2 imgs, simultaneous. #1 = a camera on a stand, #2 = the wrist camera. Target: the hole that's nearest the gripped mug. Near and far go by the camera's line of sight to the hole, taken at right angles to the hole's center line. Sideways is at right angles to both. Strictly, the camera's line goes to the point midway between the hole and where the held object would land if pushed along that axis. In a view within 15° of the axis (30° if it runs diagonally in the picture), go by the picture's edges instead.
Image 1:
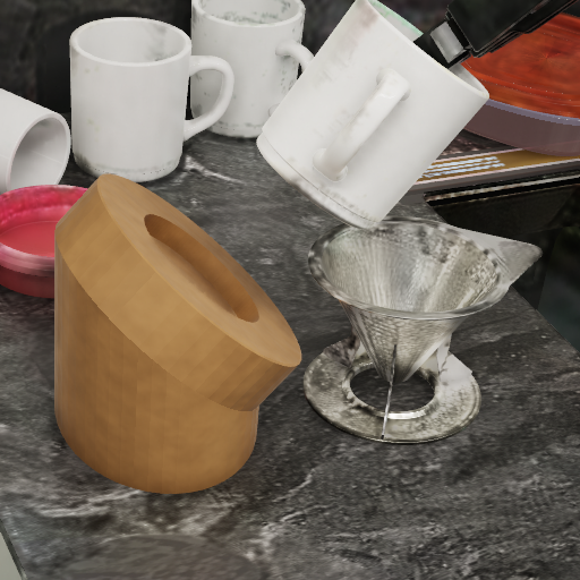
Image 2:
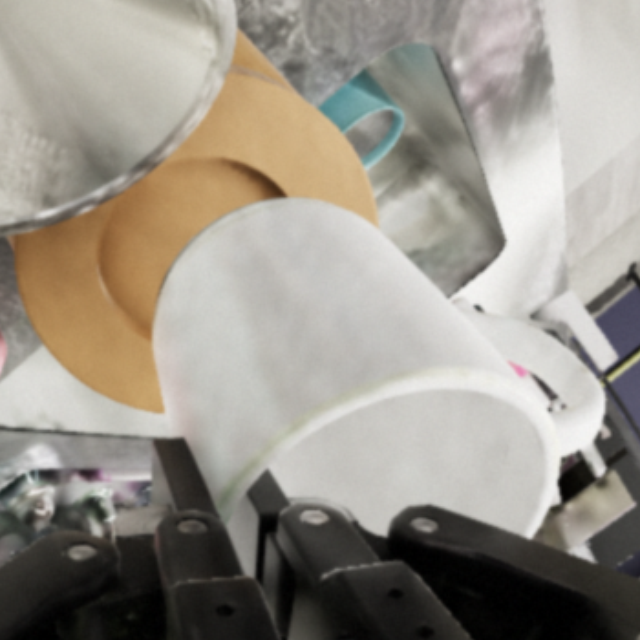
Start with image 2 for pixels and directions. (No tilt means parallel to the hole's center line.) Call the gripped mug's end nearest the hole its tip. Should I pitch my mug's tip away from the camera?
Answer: Yes.
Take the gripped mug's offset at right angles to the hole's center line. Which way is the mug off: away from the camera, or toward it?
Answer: toward
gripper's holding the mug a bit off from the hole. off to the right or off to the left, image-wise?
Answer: to the right
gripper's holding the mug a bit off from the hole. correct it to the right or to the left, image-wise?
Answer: to the left
